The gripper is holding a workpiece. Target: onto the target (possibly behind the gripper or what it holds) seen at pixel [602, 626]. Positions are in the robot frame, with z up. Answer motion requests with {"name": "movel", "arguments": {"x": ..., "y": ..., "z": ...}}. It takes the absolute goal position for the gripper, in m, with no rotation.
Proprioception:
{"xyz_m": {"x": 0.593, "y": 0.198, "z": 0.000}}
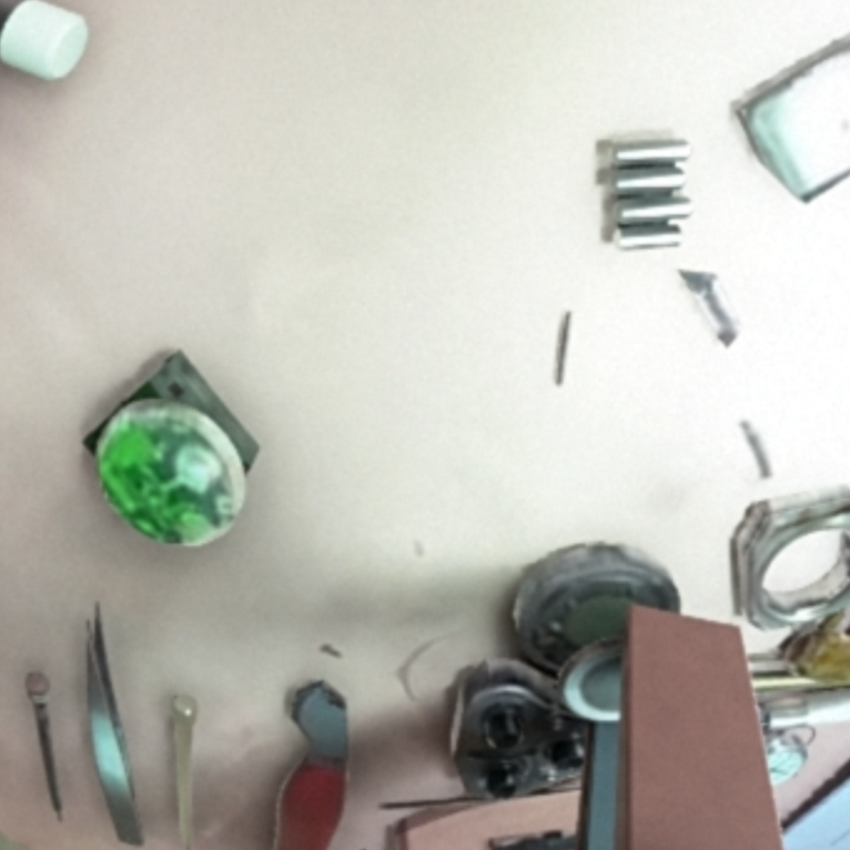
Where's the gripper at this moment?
{"x": 0.593, "y": 0.198, "z": 0.000}

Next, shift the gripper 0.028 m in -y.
{"name": "movel", "arguments": {"x": 0.593, "y": 0.170, "z": 0.000}}

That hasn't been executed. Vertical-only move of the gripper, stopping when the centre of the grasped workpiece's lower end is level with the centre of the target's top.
{"name": "movel", "arguments": {"x": 0.593, "y": 0.198, "z": -0.009}}
